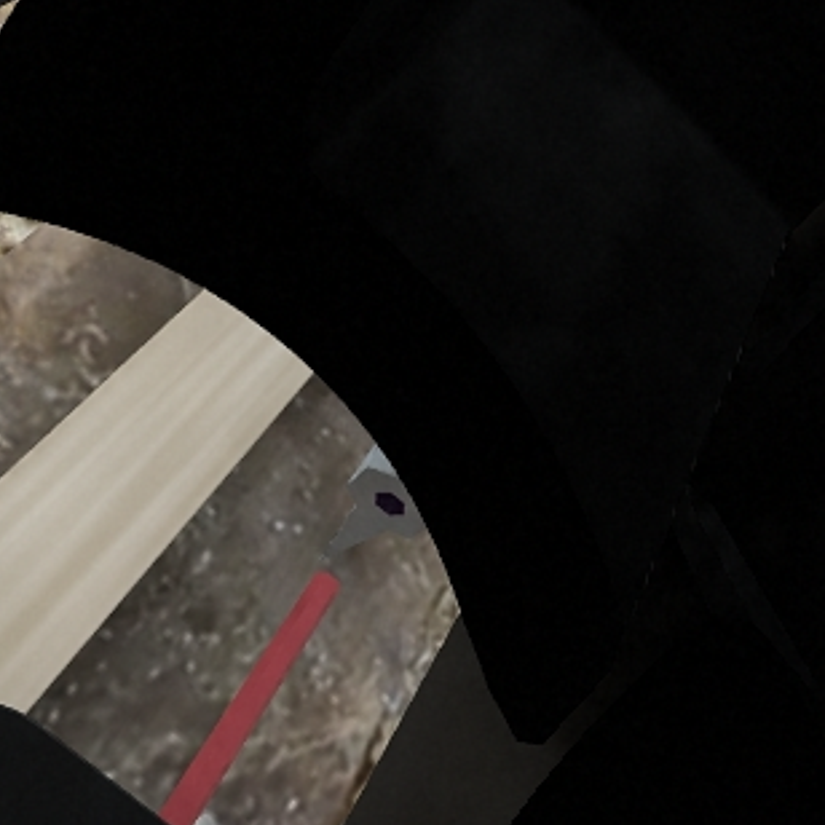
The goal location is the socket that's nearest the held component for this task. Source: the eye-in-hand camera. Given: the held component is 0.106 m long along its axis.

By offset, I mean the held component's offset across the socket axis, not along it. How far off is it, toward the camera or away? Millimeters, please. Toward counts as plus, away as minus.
-3.6 mm

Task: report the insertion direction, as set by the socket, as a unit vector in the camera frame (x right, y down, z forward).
[0.53, -0.69, 0.50]

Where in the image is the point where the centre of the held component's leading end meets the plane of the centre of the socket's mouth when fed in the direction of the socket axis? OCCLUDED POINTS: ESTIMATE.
(376, 507)

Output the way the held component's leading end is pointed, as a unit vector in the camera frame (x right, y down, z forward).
[0.51, -0.69, 0.51]

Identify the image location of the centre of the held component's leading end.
(328, 581)

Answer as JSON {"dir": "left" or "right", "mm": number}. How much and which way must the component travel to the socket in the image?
{"dir": "right", "mm": 2.0}

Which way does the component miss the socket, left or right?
left

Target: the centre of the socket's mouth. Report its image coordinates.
(389, 504)
